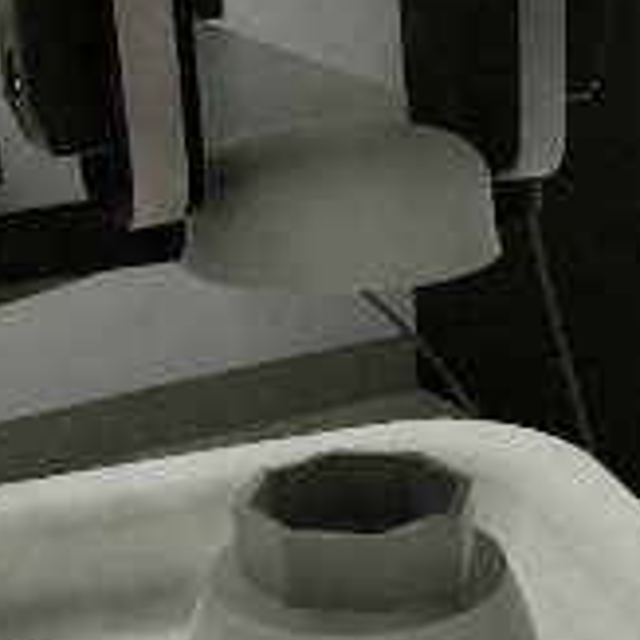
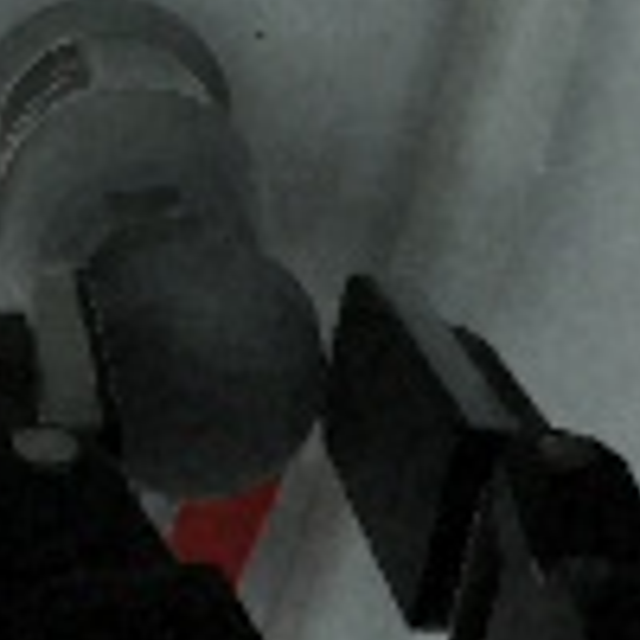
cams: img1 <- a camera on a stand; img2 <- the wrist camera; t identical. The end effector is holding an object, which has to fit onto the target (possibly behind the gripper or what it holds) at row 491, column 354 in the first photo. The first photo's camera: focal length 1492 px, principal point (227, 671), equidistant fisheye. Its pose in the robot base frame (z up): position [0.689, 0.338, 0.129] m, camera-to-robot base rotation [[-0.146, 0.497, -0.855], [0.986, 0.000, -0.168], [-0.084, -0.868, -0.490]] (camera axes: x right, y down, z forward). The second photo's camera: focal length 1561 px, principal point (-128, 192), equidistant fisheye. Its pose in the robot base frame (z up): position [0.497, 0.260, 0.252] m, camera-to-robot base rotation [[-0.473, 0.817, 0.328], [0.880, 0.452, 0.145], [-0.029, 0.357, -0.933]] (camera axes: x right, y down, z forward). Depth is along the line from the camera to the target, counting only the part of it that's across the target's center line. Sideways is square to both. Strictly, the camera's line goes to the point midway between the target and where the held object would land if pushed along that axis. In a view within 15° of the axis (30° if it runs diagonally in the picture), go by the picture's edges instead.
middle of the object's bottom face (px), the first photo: (340, 250)
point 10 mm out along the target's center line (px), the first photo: (348, 394)
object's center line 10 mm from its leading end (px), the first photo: (335, 146)
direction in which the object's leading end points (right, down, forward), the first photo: [0.07, 0.87, 0.50]
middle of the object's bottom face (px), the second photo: (193, 360)
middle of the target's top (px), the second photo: (155, 291)
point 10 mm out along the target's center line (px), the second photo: (167, 325)
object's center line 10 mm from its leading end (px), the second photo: (209, 403)
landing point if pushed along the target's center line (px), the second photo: (164, 275)
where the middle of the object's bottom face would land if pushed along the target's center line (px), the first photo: (354, 482)
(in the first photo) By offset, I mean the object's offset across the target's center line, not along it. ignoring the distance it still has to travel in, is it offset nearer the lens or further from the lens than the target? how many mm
further from the lens, 2 mm
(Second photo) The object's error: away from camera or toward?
Toward the camera.
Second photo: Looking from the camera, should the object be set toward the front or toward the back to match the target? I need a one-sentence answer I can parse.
It should be set toward the back.
